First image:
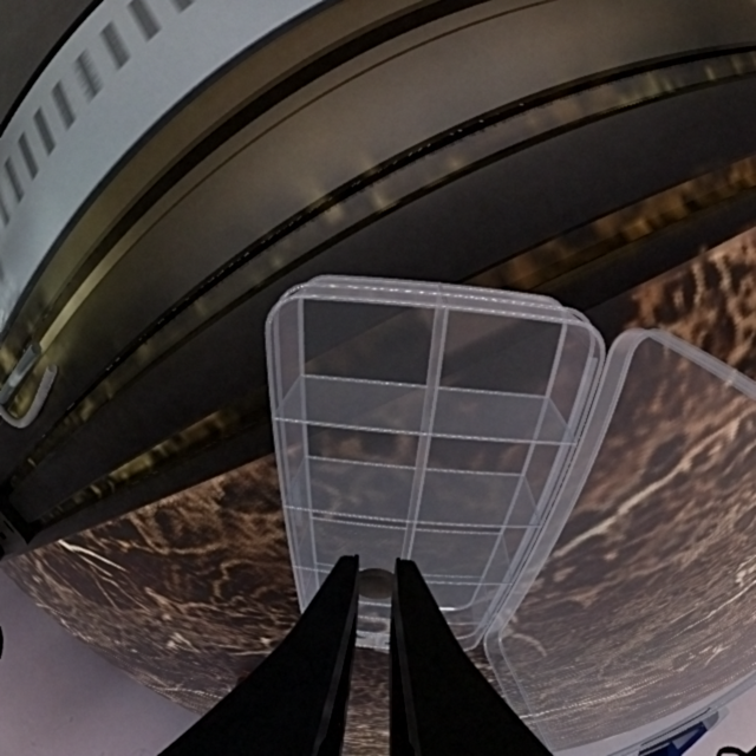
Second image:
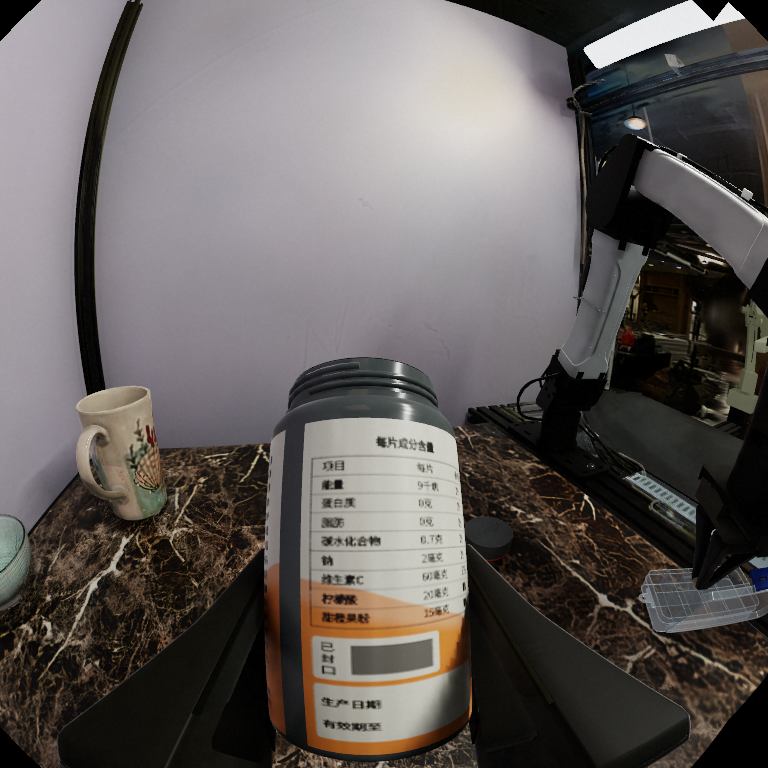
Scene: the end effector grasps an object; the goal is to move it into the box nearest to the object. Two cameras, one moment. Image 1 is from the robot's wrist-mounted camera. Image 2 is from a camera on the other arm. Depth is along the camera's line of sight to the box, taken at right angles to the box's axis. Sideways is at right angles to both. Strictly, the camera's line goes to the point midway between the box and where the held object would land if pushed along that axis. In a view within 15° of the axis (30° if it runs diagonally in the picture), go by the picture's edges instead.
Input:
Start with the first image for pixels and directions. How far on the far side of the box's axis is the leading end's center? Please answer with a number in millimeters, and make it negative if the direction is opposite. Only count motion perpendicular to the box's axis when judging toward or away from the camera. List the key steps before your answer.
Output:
The first image: leading end at [376, 577], box at [348, 547]
The second image: leading end at [696, 583], box at [701, 578]
Let g be the gap along the axis, d the offset away from the first image's camera, and s the offset to the right in the first image
s ≈ 8.4 mm
In the first image it looks 6.7 mm out along the axis: 0.79 g + 0.61 d - 0.03 s = 6.7
In the second image it looks -6.8 mm out along the axis: 0.83 g - 0.39 d - 0.4 s = -6.8
Solving: g = 0.8 mm, d = 10.4 mm
Answer: 10.4
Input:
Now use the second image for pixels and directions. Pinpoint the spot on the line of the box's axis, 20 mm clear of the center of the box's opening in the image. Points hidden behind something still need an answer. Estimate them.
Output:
[710, 562]
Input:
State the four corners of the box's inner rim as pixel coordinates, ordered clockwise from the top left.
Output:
[687, 568], [705, 567], [715, 587], [697, 589]
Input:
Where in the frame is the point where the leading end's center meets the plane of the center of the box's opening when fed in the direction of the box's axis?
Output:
[696, 584]
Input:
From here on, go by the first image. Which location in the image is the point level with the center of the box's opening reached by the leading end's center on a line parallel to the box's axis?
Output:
[376, 575]
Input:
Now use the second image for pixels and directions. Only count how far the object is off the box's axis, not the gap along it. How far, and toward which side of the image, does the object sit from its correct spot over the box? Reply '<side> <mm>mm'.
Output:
left 1.7mm
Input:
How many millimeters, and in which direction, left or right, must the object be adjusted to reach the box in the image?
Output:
1.7 mm, right
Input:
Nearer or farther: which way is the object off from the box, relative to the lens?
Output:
Nearer
